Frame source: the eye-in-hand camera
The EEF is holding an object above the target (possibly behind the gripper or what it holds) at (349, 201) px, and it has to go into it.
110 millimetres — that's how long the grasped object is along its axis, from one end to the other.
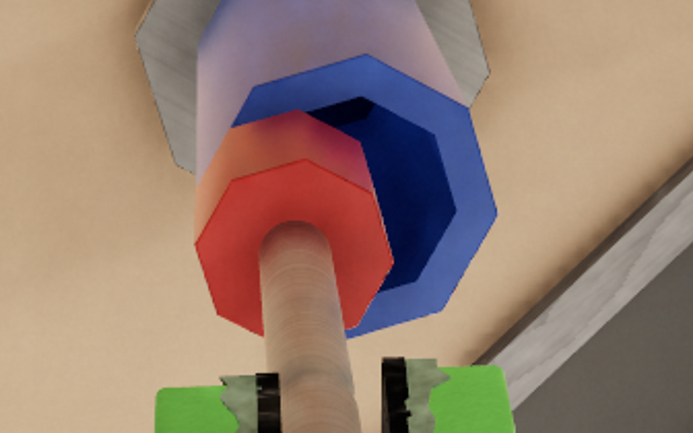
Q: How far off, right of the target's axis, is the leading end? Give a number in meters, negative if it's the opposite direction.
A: -0.0063

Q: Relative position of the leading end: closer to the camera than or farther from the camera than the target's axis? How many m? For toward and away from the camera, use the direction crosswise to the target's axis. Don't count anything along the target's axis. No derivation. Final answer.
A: 0.0020 m closer

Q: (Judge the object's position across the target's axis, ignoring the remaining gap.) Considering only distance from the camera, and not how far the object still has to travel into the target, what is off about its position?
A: It is too close to the camera

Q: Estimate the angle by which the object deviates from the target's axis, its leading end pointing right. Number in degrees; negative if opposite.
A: 0

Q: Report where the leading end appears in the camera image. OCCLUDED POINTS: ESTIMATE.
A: (287, 197)

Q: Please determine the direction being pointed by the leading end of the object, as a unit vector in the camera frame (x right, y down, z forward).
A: [-0.14, -0.25, 0.96]

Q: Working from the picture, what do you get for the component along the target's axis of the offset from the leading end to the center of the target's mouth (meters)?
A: 0.0010

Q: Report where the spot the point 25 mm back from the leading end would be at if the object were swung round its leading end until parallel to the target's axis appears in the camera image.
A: (297, 265)

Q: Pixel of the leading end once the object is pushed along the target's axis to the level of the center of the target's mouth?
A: (287, 195)
